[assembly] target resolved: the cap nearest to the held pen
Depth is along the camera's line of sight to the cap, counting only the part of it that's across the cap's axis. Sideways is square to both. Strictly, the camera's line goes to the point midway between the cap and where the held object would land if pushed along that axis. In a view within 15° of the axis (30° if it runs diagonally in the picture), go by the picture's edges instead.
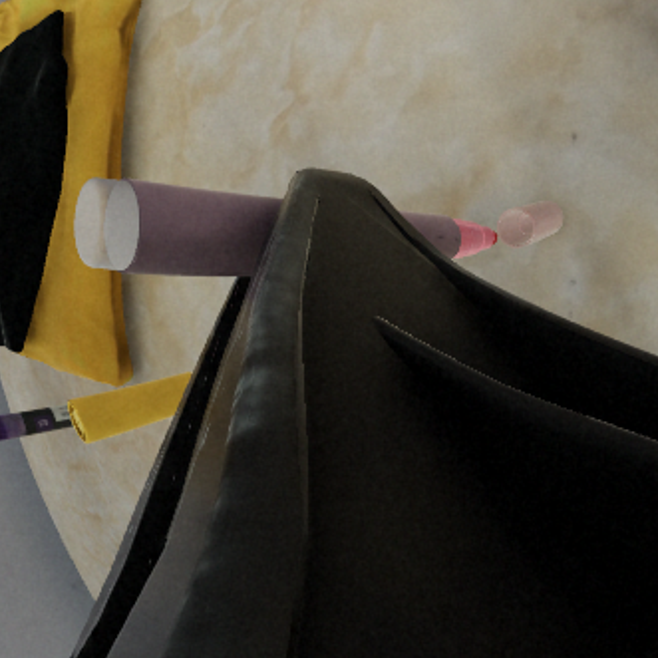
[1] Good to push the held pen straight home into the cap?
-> Not yet. Swing the held pen's tail end 7° toward the bottom of the picture and 7° toward the viewer, pivoting on its leading end. Then slide it straight in.
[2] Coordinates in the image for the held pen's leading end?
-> (494, 237)
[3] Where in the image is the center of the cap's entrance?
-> (515, 228)
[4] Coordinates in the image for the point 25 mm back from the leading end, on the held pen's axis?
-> (443, 239)
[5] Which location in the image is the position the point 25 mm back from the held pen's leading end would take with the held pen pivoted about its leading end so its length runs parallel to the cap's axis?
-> (458, 249)
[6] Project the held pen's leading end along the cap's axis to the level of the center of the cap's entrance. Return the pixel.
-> (518, 229)
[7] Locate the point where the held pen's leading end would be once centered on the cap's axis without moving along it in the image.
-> (491, 236)
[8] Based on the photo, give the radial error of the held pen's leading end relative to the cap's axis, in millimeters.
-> 0.8 mm
